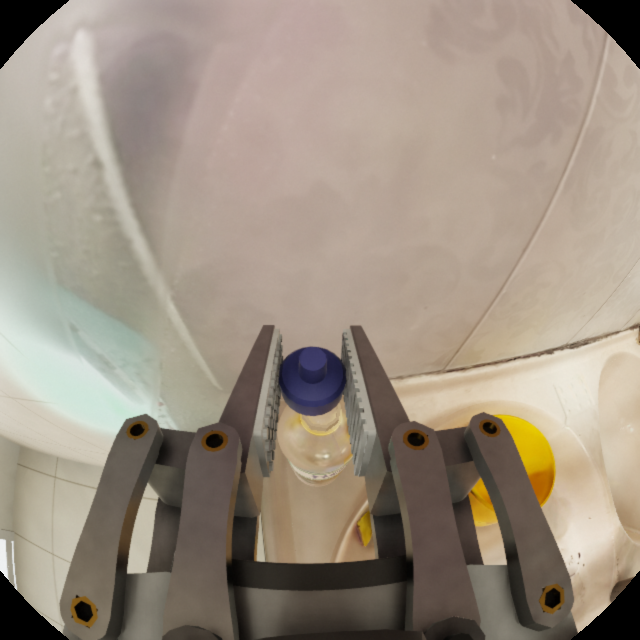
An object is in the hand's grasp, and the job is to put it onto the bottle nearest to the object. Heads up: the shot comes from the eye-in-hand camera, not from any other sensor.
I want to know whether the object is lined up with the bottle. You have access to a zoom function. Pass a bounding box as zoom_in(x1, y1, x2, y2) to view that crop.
zoom_in(250, 330, 390, 470)
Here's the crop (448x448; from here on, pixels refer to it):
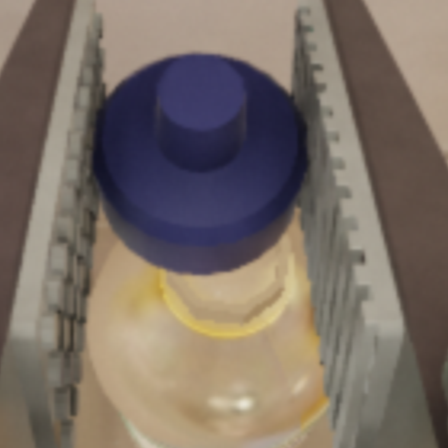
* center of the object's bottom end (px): [199, 180]
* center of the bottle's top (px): [229, 254]
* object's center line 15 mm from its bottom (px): [200, 123]
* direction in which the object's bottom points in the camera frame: [-0.03, 0.62, 0.79]
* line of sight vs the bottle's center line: 20 deg
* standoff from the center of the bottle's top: 30.9 mm
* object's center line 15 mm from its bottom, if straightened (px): [198, 123]
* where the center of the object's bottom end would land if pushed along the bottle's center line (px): [200, 261]
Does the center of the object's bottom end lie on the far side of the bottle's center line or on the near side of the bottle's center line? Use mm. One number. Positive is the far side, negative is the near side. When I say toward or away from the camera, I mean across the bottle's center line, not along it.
-1.3
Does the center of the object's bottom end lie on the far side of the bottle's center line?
no
